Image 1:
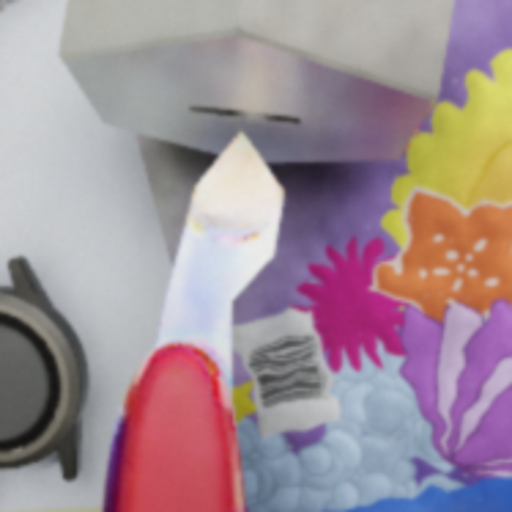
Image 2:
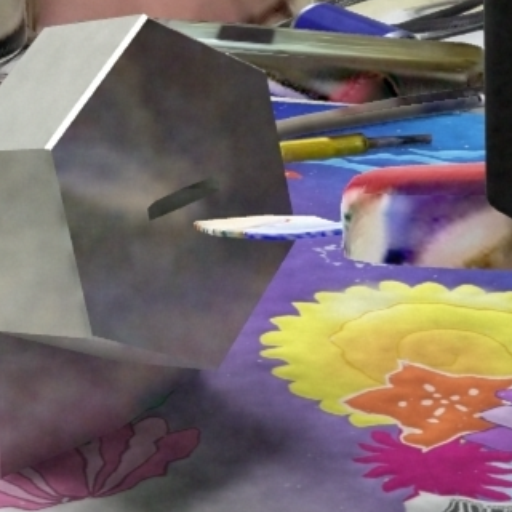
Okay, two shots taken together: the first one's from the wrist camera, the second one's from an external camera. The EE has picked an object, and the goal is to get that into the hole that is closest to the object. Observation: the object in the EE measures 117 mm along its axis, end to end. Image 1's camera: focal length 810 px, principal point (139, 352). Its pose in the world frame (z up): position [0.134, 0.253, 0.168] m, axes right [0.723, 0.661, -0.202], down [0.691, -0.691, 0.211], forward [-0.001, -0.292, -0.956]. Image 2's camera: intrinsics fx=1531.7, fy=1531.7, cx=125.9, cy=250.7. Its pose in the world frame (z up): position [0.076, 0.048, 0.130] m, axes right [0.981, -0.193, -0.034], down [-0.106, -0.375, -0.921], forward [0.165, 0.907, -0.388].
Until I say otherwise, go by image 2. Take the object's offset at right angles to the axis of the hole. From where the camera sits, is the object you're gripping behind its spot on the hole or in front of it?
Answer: Behind

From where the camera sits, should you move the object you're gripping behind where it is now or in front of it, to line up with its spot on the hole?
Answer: In front

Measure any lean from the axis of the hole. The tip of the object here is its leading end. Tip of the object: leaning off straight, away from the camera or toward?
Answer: Toward

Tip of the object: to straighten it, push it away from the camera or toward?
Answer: Away

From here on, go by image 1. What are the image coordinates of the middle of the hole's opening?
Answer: (244, 114)

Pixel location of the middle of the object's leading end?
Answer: (242, 131)

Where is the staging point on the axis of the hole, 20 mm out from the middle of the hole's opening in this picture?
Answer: (220, 256)

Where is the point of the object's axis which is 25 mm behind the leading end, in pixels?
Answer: (226, 304)

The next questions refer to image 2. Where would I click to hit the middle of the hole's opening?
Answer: (184, 196)

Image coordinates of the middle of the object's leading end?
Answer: (194, 224)

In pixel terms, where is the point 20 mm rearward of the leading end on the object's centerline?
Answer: (307, 224)

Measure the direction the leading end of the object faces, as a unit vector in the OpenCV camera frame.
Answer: [-0.75, -0.01, 0.66]

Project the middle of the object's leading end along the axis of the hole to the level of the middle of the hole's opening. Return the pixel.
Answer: (188, 224)

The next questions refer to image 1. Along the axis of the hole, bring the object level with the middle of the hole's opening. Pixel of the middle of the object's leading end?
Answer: (243, 123)

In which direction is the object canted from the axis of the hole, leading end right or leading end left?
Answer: left

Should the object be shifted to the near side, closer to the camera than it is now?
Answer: Yes
